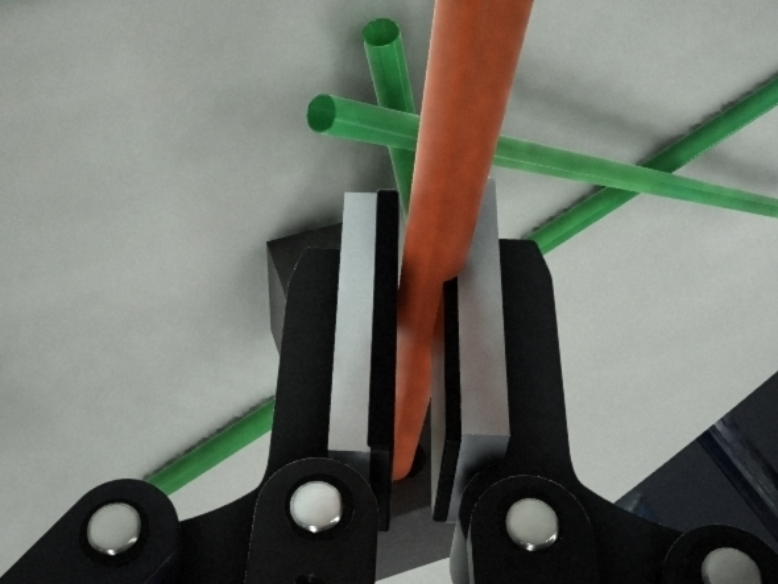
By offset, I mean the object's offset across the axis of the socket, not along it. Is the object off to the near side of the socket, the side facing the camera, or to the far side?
near
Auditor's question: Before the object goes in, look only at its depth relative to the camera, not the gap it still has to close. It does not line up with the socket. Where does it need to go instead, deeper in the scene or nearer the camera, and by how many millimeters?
Deeper in the scene, 1.6 mm
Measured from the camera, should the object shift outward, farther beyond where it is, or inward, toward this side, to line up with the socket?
Outward
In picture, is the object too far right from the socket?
No
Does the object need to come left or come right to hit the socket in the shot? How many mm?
Right, 2.2 mm
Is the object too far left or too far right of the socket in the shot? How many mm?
Left, 2.2 mm
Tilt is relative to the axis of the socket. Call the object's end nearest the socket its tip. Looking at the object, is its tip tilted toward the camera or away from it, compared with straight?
away
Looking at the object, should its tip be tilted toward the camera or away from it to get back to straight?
toward
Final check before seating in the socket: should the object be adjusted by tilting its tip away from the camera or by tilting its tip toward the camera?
It should be adjusted by tilting its tip 8° toward the camera.
